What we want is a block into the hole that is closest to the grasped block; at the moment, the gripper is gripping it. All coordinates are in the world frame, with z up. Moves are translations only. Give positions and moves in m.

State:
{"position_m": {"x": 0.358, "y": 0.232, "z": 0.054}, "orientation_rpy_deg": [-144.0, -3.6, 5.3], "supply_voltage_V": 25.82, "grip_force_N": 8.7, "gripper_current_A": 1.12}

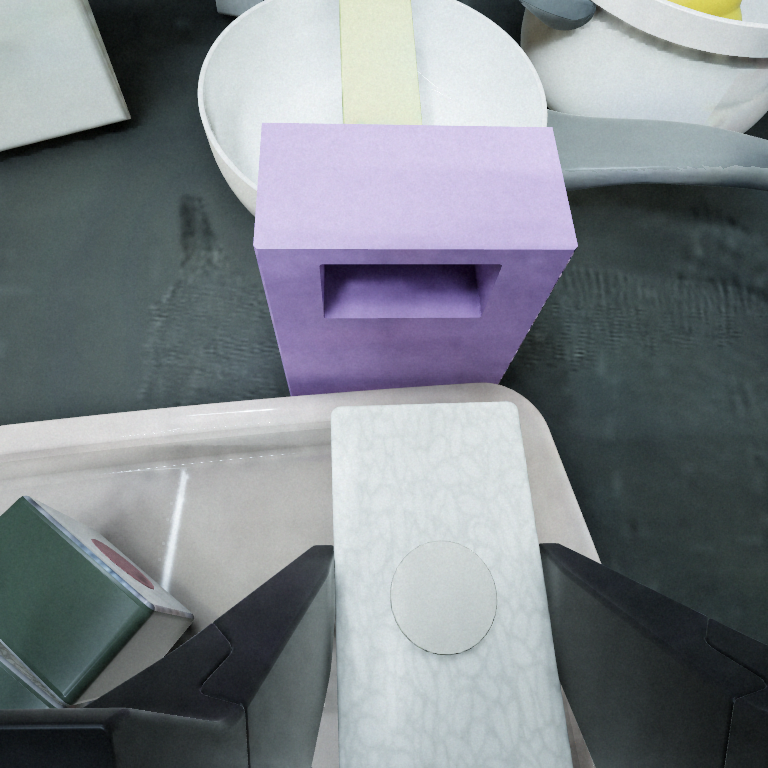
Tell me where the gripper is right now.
{"x": 0.358, "y": 0.232, "z": 0.054}
